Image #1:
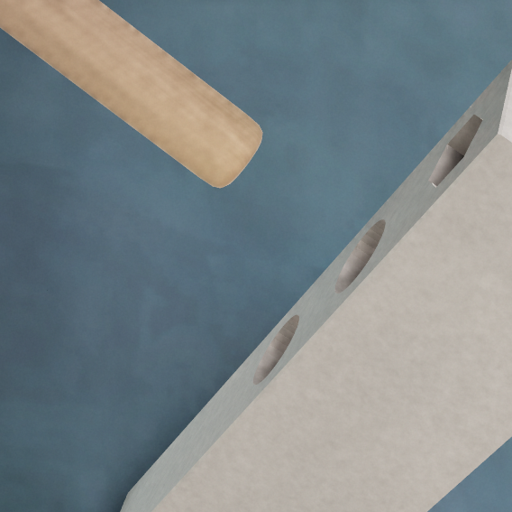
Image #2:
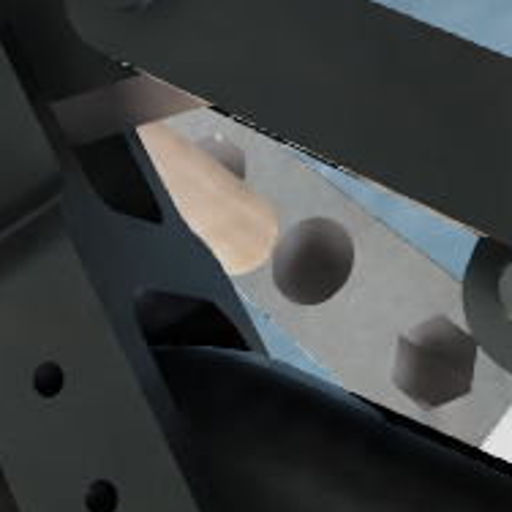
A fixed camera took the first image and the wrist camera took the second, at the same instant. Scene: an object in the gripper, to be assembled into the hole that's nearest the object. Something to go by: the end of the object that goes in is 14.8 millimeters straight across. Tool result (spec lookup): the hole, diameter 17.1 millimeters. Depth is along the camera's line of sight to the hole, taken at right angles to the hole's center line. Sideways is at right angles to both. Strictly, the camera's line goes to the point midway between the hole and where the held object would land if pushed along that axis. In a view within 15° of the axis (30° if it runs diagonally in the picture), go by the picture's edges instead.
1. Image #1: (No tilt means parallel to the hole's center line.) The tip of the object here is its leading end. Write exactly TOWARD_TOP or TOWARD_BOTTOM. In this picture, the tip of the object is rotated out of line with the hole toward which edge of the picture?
TOWARD_BOTTOM
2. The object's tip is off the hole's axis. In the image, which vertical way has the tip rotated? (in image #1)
Down
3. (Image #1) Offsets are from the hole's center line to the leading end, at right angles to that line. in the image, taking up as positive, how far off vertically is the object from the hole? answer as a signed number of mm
+3 mm
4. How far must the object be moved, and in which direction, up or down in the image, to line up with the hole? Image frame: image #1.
3 mm down
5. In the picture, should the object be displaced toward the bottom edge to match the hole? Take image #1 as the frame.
Yes
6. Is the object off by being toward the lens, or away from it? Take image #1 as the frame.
Toward the lens, 5 mm.
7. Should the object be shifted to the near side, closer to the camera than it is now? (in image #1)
No
